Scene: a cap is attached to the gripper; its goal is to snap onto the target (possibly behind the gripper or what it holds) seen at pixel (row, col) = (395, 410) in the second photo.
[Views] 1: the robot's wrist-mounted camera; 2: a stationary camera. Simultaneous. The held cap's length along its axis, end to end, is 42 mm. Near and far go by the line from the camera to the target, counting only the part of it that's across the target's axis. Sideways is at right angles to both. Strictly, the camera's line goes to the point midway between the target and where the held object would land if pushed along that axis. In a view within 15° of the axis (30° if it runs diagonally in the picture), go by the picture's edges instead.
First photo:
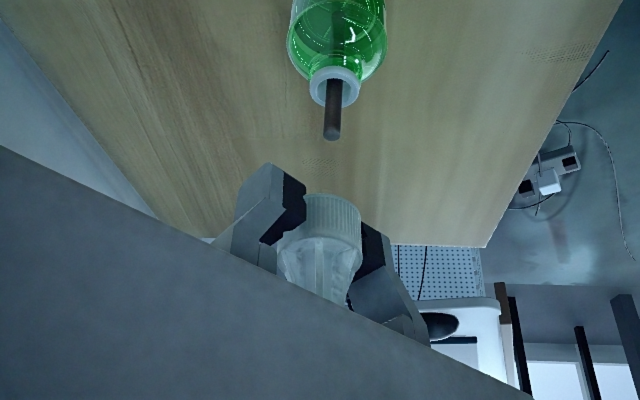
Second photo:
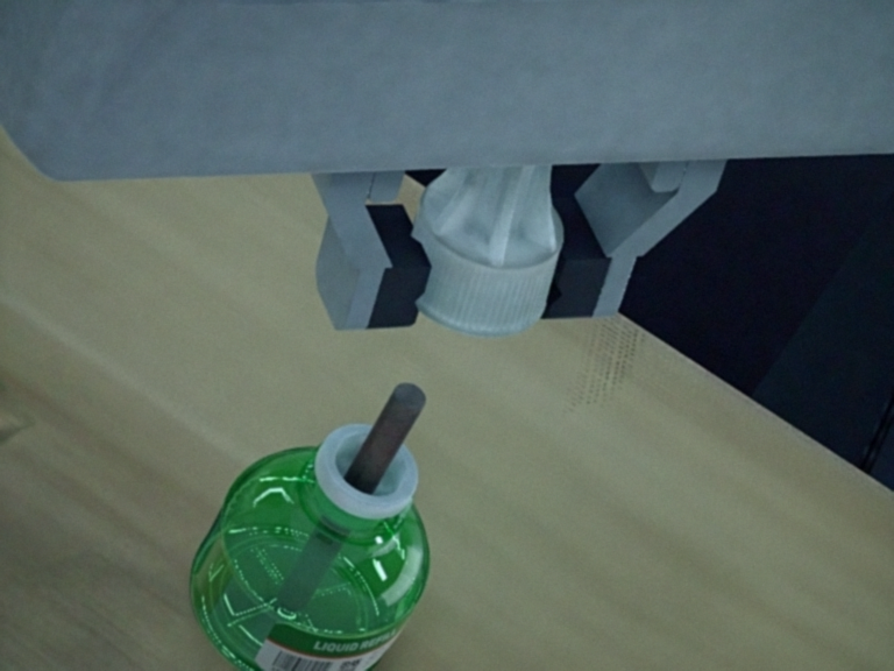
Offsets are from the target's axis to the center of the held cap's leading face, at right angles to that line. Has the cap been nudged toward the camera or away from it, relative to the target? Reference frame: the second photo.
Toward it

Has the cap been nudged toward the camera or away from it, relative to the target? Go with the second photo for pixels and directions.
Toward it

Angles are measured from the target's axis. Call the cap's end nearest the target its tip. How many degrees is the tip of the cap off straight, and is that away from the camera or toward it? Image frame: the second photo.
5°, toward the camera

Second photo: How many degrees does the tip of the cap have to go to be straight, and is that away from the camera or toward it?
5°, away from the camera

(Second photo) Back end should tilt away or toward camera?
toward

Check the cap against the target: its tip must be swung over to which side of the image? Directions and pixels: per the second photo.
Left
